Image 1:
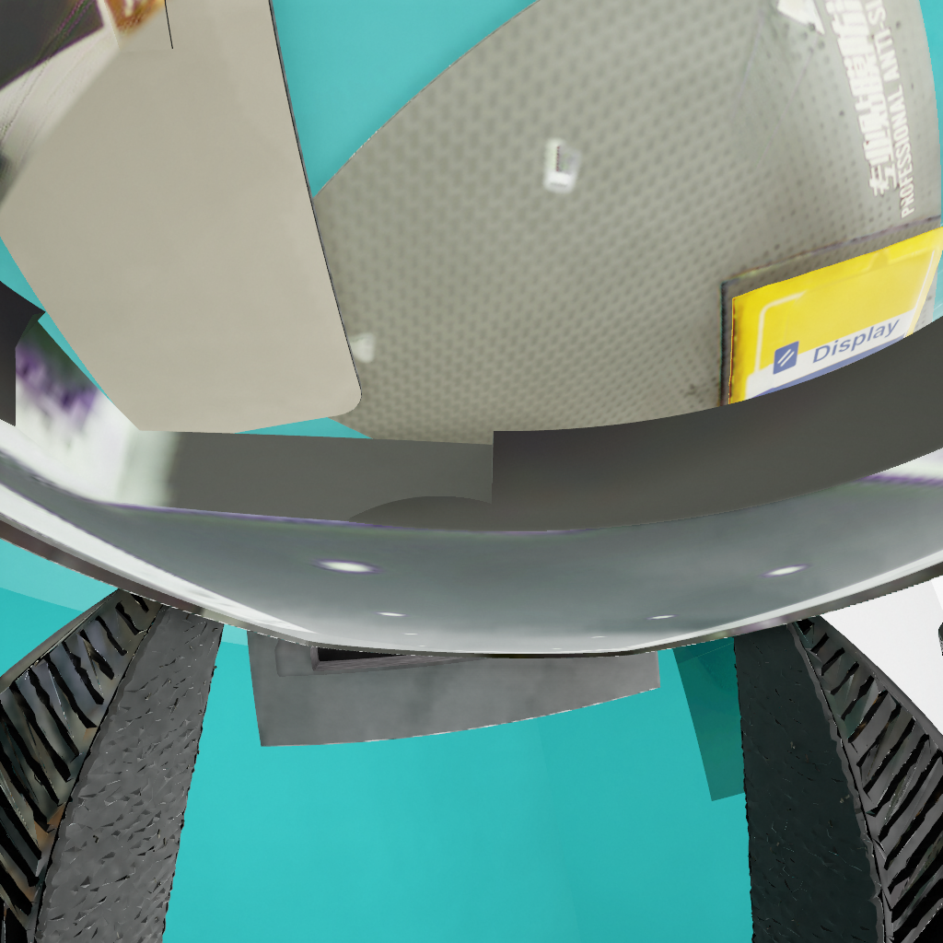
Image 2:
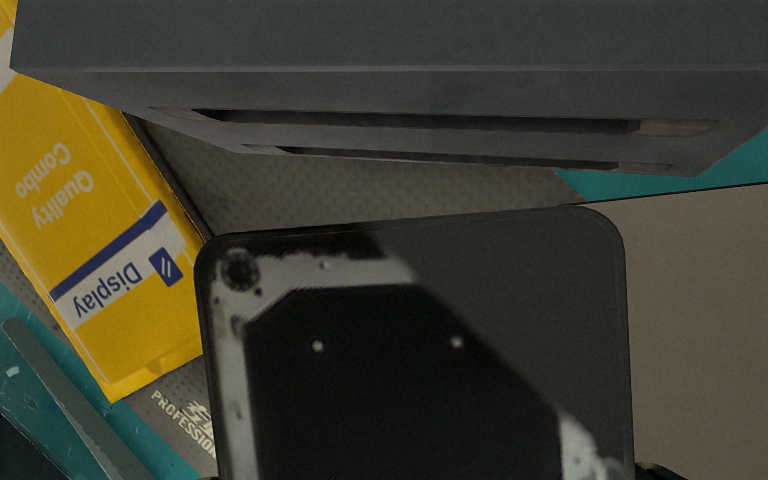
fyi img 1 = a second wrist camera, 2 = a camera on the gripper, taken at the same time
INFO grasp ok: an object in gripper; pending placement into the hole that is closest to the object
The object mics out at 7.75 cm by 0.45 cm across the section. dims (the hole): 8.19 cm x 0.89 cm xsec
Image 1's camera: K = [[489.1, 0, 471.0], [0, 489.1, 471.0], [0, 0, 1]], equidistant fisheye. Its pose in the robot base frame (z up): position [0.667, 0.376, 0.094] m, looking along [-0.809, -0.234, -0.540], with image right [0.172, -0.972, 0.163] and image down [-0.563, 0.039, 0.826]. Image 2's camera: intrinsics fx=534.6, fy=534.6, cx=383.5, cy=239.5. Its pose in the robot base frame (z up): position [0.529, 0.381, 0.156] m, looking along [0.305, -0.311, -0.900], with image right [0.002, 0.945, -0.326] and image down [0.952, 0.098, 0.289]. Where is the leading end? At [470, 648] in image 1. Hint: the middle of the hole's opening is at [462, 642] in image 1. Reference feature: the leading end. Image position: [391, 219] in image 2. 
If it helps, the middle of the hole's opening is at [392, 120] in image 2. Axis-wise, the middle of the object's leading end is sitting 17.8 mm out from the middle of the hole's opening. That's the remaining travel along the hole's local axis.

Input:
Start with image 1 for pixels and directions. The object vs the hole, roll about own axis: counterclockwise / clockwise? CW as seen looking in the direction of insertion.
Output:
Clockwise
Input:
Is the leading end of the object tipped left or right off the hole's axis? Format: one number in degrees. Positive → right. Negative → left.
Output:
9.6
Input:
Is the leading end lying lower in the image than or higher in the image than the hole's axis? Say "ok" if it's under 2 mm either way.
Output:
ok
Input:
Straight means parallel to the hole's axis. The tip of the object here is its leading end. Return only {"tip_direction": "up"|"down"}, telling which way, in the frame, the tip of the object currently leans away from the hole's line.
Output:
{"tip_direction": "down"}
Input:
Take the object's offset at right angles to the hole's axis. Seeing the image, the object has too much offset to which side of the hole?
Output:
The left
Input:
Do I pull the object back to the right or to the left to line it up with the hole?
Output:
right
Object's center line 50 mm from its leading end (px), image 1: [486, 629]
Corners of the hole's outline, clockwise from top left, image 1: [309, 638], [595, 607], [598, 636], [312, 671]
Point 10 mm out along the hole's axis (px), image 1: [470, 646]
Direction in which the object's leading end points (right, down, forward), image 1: [-0.05, 0.40, 0.91]
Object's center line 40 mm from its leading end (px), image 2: [410, 432]
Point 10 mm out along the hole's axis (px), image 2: [386, 175]
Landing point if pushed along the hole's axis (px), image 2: [402, 121]
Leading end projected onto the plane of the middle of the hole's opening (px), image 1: [455, 641]
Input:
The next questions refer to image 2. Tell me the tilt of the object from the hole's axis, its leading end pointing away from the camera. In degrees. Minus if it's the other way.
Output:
-7.1
